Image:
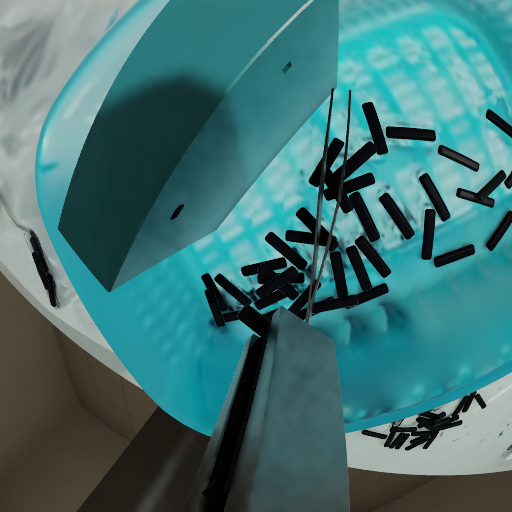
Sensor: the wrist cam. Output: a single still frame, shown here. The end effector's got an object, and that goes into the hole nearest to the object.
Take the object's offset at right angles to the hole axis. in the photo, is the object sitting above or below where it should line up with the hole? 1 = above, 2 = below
2

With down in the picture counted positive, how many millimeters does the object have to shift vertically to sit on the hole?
-8.0 mm
